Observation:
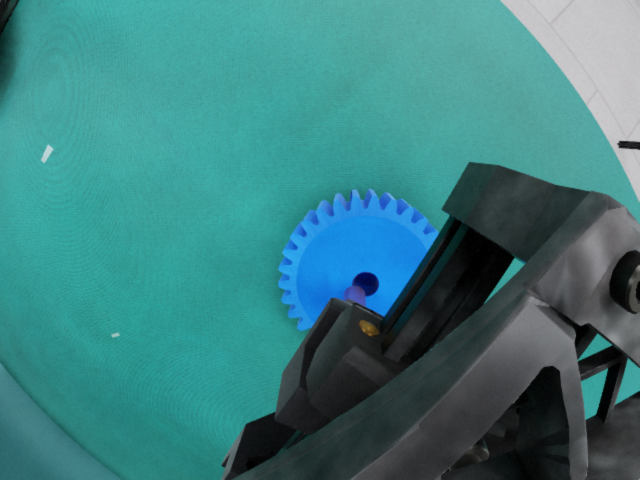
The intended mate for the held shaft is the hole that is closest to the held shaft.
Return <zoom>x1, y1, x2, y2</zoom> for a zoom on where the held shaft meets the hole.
<zoom>310, 240, 410, 340</zoom>
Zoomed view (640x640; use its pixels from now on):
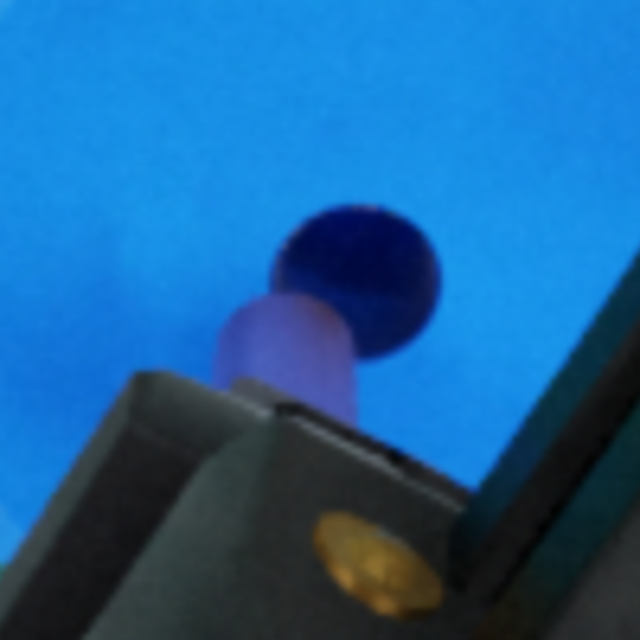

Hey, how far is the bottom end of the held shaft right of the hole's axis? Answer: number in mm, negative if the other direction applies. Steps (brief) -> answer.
Leading end at [284, 354], hole at [355, 285]
Gap along the axis ≈ 1.7 mm
Pushed straight in, it lands at [284, 346]
Its miss has a component of 75.3 px left
Scale that way ≈ 11.57 px/mm
Offset = 75.3 / 11.57 = 6.5 mm
Answer: -6.5

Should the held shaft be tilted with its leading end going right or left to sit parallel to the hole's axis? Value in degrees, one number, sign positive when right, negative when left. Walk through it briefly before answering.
Leading end at [284, 354]
10 mm back along its center line: [283, 404]
If it were straight, that would be at [286, 405]
The difference has a component of 2.6 px left
At about 12.24 px/mm, that's 2.6 / 12.24 = 0.2 mm
Its back end leans asin(0.2 / 10) = 1° that way, so its leading end points right
Answer: -1

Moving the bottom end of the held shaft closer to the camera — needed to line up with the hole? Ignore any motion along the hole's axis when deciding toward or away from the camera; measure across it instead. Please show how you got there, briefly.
Leading end at [284, 354], hole at [355, 285]
Gap along the axis ≈ 1.7 mm
Pushed straight in, it lands at [284, 346]
Its miss has a component of 55.4 px farther from the camera
Scale that way ≈ 10.58 px/mm
Offset = 55.4 / 10.58 = 5.2 mm
Answer: Yes

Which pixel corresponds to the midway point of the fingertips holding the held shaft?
[284, 553]

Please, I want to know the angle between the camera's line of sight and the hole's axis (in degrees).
23

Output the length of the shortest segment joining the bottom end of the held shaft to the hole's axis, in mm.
8.4
